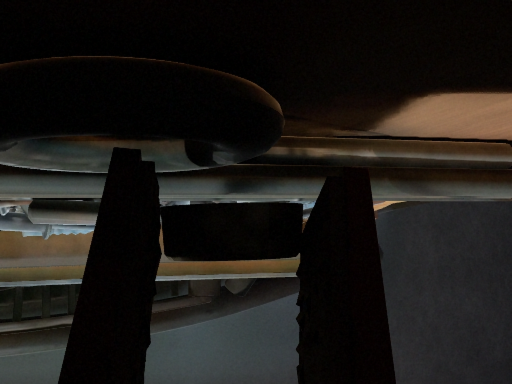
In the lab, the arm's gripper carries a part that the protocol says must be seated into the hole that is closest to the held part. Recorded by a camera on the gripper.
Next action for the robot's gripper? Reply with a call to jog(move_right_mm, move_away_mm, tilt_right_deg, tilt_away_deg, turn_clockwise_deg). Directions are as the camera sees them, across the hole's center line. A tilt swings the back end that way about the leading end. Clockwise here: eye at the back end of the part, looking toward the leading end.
jog(-17.8, -2.1, 0, -1, 0)
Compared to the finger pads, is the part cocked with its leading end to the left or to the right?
left
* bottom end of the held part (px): (232, 206)
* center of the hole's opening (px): (118, 156)
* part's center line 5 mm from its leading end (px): (232, 237)
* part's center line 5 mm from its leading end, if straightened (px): (232, 237)
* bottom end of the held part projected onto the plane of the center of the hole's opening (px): (231, 157)
